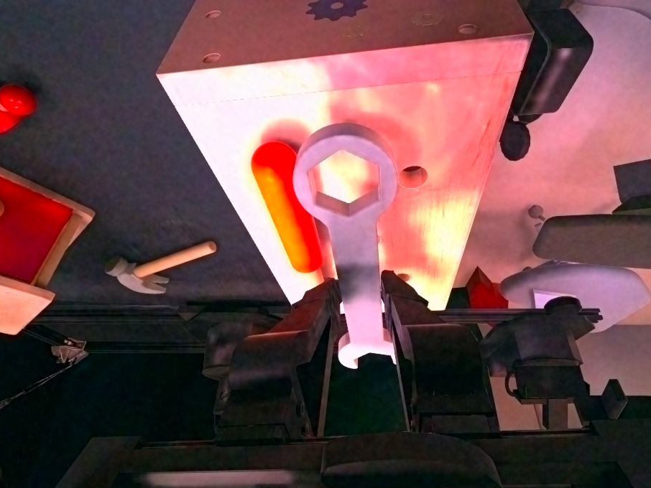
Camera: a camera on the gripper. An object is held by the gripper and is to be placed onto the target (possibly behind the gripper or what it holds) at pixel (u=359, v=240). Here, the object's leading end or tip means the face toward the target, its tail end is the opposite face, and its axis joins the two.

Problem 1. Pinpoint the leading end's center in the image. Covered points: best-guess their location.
(358, 280)

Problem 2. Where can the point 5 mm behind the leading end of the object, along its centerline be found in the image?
(358, 287)

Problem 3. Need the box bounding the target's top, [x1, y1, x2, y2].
[152, 31, 536, 315]

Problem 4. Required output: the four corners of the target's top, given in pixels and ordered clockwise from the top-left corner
(152, 73), (536, 31), (445, 310), (296, 315)

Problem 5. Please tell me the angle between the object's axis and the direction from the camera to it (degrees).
50°

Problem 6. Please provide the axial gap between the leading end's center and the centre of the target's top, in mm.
33.6 mm

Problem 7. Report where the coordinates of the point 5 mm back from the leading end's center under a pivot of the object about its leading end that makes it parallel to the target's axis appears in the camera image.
(358, 288)

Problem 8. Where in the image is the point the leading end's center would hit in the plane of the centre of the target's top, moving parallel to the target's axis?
(358, 228)

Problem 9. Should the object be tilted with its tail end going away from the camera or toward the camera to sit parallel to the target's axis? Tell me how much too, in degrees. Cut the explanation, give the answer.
Away, 10°

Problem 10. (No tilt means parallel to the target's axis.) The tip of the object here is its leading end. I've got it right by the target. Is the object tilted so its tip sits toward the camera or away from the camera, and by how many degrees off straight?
Tip away from the camera, 10°

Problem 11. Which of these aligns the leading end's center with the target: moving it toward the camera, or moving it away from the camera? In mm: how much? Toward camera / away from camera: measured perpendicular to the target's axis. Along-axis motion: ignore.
Away, 11.4 mm
